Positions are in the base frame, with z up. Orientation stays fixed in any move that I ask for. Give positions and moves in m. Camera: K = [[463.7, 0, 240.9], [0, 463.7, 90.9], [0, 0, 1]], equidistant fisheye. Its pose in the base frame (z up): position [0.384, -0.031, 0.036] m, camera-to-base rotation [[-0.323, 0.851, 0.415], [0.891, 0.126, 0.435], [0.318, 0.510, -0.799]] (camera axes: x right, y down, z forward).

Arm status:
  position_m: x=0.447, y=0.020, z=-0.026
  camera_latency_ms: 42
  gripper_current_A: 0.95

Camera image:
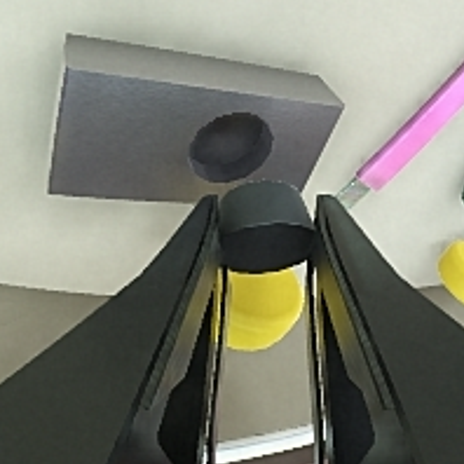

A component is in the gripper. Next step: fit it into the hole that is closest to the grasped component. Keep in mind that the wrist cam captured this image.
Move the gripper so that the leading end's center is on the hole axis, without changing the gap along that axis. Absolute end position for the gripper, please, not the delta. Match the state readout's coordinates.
x=0.447, y=0.020, z=-0.026
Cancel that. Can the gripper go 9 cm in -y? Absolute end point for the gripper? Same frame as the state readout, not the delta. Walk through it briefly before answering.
Now at x=0.447, y=0.020, z=-0.026
Move by x=0.000, y=-0.090, z=0.000
x: 0.447 + 0.000 = 0.447
y: 0.020 - 0.090 = -0.070
z: -0.026 + 0.000 = -0.026
Answer: x=0.447, y=-0.070, z=-0.026
